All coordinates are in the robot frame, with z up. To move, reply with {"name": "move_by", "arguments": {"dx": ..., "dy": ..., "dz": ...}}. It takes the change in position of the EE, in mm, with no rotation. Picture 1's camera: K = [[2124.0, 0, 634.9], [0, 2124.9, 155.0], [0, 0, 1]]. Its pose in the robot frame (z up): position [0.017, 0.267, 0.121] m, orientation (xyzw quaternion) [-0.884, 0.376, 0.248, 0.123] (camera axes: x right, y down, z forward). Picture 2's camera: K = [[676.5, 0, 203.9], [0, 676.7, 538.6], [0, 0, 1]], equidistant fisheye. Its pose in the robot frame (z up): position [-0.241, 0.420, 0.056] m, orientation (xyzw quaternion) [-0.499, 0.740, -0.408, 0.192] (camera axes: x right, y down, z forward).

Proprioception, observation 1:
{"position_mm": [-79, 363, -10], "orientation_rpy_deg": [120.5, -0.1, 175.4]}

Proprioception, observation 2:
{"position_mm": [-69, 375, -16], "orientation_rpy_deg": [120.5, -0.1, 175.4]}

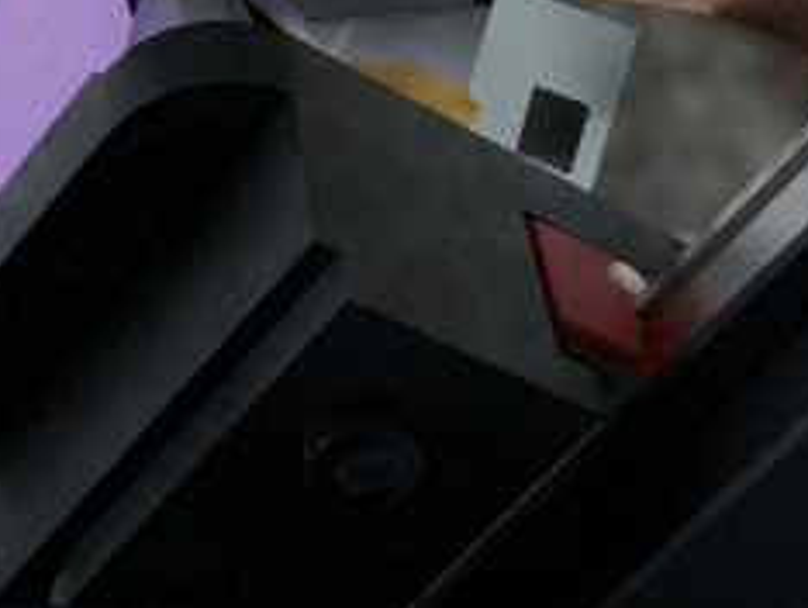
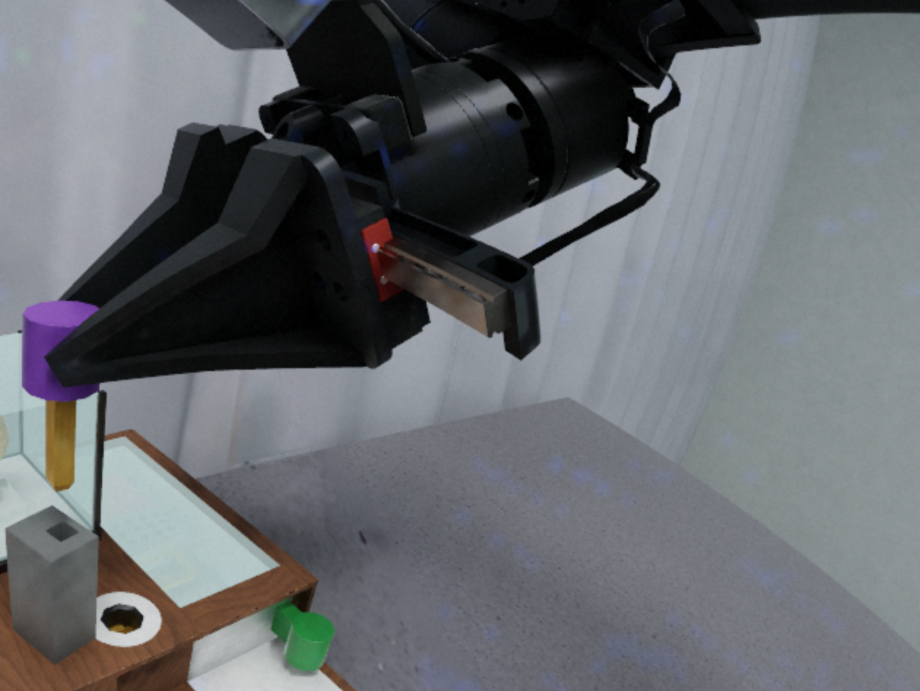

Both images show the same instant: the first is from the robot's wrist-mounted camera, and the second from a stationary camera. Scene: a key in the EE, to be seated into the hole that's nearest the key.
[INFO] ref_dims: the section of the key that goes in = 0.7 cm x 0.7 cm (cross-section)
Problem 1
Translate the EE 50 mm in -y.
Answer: {"name": "move_by", "arguments": {"dx": 0, "dy": -50, "dz": 0}}
